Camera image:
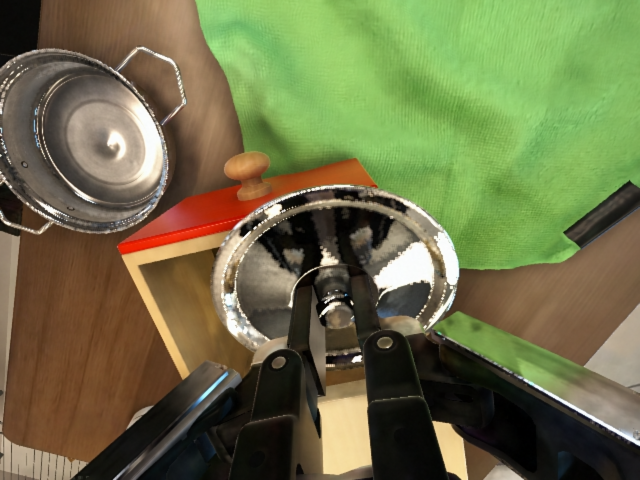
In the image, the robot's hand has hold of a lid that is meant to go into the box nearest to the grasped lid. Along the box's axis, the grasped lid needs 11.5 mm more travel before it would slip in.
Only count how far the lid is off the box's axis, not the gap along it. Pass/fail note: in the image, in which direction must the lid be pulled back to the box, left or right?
Left
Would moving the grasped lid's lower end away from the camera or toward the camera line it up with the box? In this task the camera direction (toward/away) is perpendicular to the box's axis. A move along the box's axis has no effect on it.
Away
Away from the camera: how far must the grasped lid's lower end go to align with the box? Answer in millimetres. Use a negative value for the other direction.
37.6
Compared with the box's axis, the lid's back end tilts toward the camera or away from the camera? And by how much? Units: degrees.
Away, 13 degrees
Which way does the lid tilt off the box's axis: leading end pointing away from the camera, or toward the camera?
Toward
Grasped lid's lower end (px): x=334, y=291
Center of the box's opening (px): x=285, y=345
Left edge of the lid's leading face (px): x=229, y=290
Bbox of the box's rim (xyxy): [137, 212, 407, 442]
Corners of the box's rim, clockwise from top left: x=137, y=265, x=369, y=212, x=407, y=410, x=223, y=442
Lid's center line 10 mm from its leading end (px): x=336, y=309
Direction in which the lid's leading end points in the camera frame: [-0.04, -0.57, 0.82]
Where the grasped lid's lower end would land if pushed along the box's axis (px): x=333, y=278
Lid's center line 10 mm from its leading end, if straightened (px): x=335, y=305
